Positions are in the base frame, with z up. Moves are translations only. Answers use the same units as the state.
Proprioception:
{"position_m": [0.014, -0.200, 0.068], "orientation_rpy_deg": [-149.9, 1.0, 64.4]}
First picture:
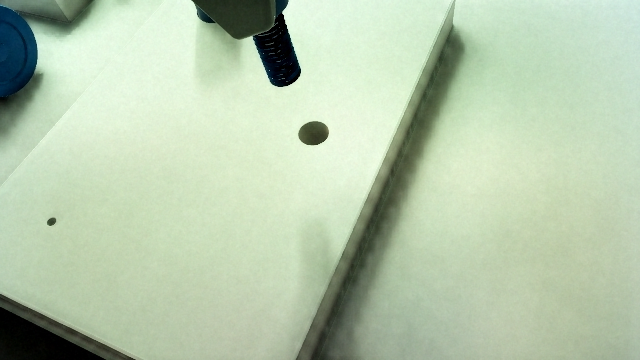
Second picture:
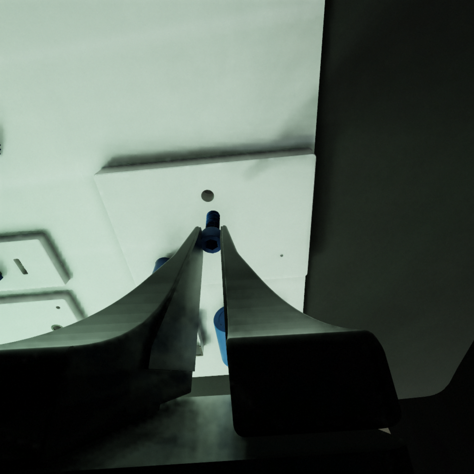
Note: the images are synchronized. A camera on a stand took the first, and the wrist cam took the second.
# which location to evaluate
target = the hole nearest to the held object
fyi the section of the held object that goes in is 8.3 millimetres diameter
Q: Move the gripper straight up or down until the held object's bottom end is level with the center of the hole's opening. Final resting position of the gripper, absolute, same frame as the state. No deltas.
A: [0.014, -0.200, 0.040]
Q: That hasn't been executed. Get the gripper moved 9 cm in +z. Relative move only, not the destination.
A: [0.000, 0.000, 0.090]
